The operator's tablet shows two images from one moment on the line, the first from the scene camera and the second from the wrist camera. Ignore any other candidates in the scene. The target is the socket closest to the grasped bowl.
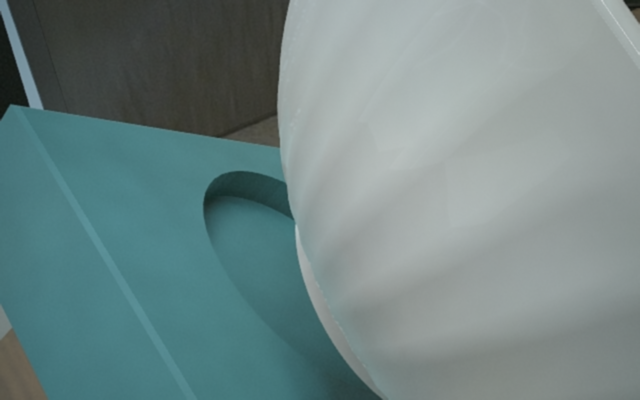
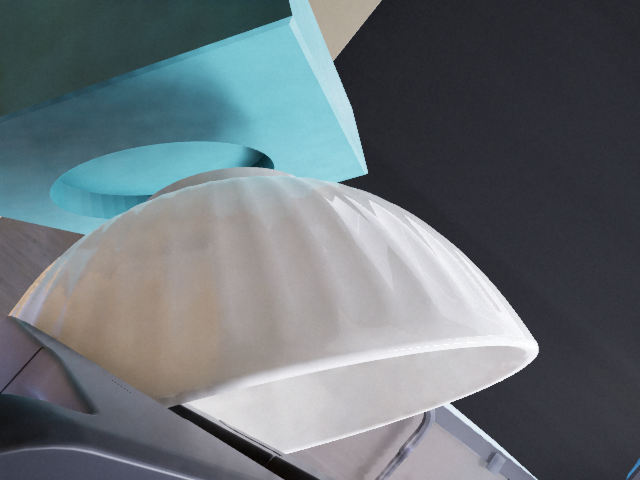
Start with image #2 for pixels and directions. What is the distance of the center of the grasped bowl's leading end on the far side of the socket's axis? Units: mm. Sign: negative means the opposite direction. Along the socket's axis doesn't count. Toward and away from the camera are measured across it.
-32.0
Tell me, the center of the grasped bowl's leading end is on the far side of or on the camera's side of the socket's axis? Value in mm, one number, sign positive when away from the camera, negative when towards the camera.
-32.0
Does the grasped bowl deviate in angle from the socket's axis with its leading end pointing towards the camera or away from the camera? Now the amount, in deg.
away, 15 degrees
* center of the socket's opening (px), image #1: (322, 270)
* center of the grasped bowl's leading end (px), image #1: (391, 286)
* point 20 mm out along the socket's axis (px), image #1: (369, 222)
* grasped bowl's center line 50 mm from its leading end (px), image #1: (612, 164)
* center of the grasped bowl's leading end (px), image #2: (227, 220)
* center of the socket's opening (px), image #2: (169, 186)
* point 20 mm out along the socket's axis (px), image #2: (178, 238)
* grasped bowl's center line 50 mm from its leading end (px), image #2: (258, 379)
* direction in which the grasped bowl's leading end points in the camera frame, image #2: [-0.24, -0.87, 0.42]
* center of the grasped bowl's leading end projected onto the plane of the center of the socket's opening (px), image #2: (213, 146)
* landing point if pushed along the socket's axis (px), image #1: (318, 356)
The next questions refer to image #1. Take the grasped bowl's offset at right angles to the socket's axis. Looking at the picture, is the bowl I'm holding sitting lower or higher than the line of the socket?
lower
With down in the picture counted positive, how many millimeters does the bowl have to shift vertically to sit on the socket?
-14.4 mm
